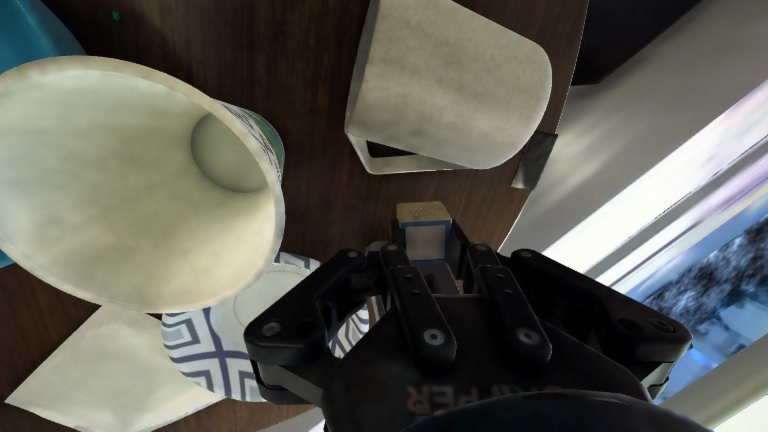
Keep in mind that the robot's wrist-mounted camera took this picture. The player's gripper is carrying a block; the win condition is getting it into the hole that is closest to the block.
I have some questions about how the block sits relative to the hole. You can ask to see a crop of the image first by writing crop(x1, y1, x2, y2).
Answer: crop(350, 180, 560, 390)
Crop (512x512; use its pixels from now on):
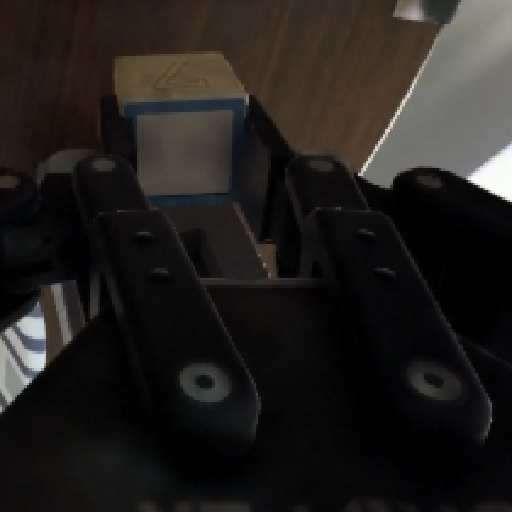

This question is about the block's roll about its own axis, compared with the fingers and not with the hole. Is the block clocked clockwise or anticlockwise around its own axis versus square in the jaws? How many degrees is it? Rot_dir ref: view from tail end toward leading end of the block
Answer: Anticlockwise, 1°

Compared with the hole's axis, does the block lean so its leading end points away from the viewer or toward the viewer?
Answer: Toward

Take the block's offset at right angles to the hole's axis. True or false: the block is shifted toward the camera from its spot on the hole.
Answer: False

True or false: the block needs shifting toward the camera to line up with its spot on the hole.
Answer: True

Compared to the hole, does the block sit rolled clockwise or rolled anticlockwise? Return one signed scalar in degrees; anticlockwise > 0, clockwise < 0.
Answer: -9

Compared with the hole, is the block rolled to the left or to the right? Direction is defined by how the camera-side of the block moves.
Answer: Left

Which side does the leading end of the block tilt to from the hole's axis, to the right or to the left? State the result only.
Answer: Right

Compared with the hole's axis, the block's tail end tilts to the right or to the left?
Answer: Left

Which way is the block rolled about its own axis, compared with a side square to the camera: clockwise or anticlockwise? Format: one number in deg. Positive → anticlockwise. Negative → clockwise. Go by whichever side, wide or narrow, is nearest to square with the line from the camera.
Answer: 10

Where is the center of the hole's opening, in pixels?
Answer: [165, 286]

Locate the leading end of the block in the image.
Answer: [175, 177]

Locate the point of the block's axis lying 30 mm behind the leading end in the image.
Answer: [176, 74]

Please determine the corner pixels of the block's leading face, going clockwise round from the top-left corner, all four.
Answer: [115, 152], [218, 147], [244, 205], [124, 211]

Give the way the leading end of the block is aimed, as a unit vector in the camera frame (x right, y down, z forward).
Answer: [0.04, 0.92, 0.40]

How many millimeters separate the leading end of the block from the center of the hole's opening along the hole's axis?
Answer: 22.9 mm

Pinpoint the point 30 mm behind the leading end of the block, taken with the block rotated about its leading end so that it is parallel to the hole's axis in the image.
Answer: [179, 91]

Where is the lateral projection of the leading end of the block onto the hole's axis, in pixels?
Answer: [168, 232]
